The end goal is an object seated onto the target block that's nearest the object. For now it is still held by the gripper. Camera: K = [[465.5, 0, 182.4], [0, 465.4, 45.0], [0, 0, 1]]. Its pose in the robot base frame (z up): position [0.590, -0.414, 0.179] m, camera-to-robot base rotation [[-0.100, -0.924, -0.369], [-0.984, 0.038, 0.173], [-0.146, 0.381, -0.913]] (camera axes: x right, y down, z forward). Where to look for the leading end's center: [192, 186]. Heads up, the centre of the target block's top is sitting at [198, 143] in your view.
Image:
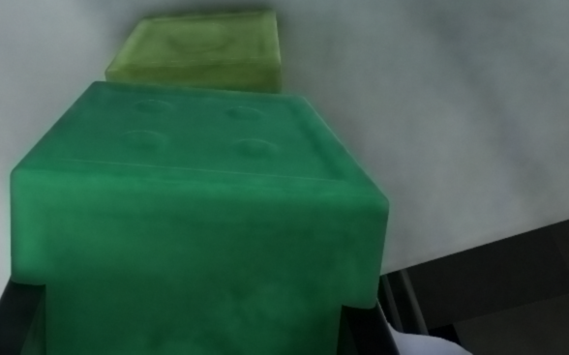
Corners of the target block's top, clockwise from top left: [102, 70], [281, 62], [288, 211], [130, 209]
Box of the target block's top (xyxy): [102, 62, 288, 211]
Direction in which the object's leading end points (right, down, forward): [0.03, -0.18, 0.98]
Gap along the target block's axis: 27.2 mm
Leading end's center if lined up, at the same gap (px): [186, 201]
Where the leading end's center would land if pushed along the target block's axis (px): [203, 129]
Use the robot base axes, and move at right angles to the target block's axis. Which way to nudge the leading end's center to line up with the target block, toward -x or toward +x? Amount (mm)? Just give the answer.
5.0 mm -x
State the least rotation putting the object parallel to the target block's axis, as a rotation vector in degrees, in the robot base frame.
[-8, -12, 0]
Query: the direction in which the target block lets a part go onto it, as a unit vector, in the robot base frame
[0.00, 0.00, -1.00]
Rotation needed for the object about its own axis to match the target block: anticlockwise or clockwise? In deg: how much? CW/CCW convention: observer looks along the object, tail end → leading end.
10° anticlockwise
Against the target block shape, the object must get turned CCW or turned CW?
CCW
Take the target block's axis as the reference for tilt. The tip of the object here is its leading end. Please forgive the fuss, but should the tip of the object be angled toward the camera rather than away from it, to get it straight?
Yes
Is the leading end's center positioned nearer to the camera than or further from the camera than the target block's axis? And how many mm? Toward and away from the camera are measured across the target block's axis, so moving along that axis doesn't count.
5.4 mm nearer
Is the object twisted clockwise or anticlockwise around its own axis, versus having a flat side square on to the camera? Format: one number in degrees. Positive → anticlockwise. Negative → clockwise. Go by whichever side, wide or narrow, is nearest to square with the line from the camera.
-3
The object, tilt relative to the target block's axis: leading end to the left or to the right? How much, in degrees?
4° left
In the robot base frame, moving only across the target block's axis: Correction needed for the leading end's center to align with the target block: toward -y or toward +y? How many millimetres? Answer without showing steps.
2.1 mm +y
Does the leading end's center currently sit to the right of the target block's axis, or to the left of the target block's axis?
Right
